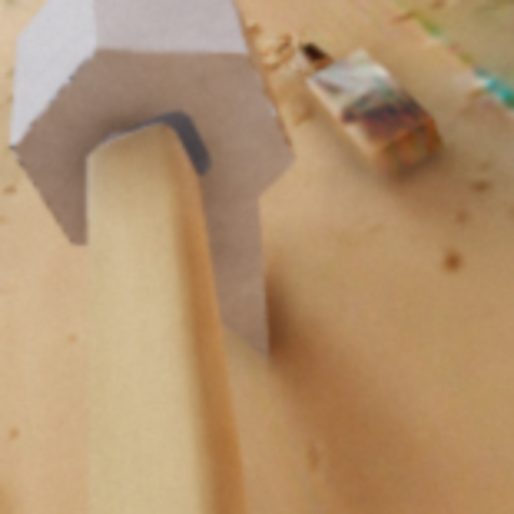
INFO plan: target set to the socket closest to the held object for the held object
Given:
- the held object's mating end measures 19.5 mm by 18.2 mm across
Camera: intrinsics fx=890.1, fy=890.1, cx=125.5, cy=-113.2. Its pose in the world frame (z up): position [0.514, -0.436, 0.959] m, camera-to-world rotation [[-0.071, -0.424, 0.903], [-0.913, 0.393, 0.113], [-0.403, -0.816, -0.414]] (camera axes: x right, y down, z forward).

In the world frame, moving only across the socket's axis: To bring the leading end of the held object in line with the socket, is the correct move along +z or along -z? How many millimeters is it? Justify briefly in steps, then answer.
Move right ≈ 3.0 mm, along [0.00, -0.96, -0.30]
Move farther from the camera ≈ 2.6 mm, along [0.00, 0.30, -0.96]
z: 3.0 × -0.3 + 2.6 × -0.96 = -3.4 mm
So: -z, 3.4 mm
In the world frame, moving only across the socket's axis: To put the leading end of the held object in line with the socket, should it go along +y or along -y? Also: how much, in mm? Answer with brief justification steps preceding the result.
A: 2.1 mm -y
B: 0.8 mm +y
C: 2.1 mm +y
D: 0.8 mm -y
Move right ≈ 3.0 mm, along [0.00, -0.96, -0.30]
Move farther from the camera ≈ 2.6 mm, along [0.00, 0.30, -0.96]
y: 3.0 × -0.96 + 2.6 × 0.3 = -2.1 mm
So: A
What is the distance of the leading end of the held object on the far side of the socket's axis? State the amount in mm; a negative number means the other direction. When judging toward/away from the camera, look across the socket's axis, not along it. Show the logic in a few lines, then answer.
Leading end at (142, 160), socket at (156, 155)
Gap along the axis ≈ 3.8 mm
Pushed straight in, it lands at (140, 148)
Its miss has a component of 9.5 px closer to the camera
Scale that way ≈ 3.62 px/mm
Offset = 9.5 / 3.62 = 2.6 mm
So: -2.6
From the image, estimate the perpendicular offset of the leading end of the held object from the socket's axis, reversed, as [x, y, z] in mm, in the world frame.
[0.0, -2.1, -3.4]
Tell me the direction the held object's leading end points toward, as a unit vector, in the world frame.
[1.00, 0.00, -0.08]
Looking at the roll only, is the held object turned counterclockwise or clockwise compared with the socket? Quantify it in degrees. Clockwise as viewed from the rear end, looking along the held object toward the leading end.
counterclockwise, 1°
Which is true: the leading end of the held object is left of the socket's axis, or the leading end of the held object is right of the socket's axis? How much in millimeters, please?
left, 3.0 mm
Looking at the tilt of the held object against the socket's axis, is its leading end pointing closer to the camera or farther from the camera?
farther
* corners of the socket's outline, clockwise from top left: (93, 141), (184, 106), (217, 170), (129, 203)
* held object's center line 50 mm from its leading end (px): (159, 365)
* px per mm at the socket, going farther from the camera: 3.6
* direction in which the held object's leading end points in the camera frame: [-0.03, -0.36, 0.93]
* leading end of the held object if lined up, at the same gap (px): (158, 168)
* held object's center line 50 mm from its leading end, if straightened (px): (170, 381)
